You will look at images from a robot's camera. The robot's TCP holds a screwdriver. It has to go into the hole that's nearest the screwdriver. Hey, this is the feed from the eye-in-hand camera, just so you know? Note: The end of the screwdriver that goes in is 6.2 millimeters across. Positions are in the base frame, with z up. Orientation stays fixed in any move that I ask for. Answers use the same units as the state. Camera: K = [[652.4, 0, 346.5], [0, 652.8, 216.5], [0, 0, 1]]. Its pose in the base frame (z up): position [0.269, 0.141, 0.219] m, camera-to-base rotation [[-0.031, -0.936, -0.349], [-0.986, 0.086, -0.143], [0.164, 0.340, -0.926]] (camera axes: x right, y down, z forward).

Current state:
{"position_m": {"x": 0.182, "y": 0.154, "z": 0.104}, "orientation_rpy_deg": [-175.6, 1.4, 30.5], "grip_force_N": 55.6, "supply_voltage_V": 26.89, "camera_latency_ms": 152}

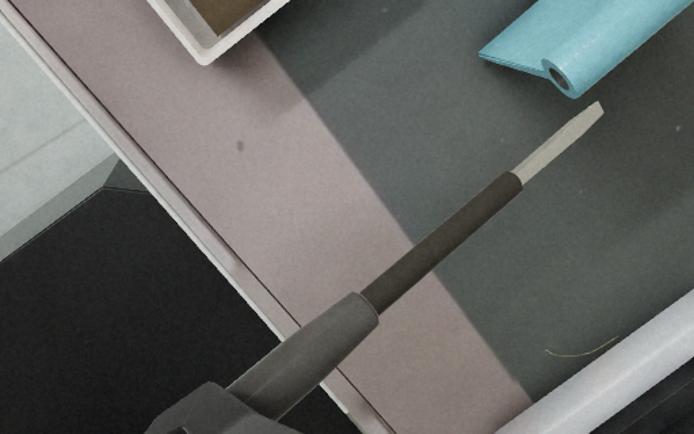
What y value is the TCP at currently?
0.154 m
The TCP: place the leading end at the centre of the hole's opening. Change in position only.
{"x": 0.004, "y": 0.002, "z": -0.017}
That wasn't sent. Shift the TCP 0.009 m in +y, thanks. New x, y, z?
{"x": 0.182, "y": 0.163, "z": 0.104}
